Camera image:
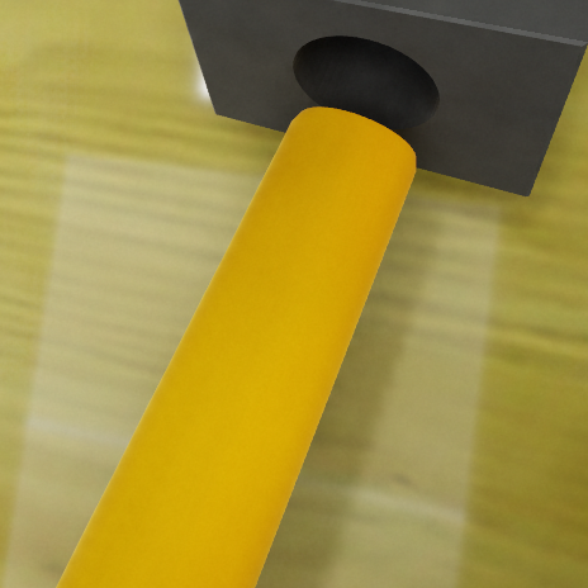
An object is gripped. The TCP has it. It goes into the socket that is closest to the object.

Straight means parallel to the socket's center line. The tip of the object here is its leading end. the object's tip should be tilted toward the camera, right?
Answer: no
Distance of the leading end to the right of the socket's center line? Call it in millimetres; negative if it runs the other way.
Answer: +2.5
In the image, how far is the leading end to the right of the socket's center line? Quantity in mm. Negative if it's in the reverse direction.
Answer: +2.5
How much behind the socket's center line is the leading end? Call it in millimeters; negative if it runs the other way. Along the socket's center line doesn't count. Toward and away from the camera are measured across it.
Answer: +5.8
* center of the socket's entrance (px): [363, 85]
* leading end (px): [357, 135]
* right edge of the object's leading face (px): [417, 159]
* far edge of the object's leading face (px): [349, 154]
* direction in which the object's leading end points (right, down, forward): [0.44, -0.88, 0.20]
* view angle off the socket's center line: 56.9°
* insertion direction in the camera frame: [0.42, -0.84, 0.35]
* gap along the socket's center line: 7.0 mm
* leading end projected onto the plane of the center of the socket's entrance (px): [369, 105]
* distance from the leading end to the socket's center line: 6.3 mm
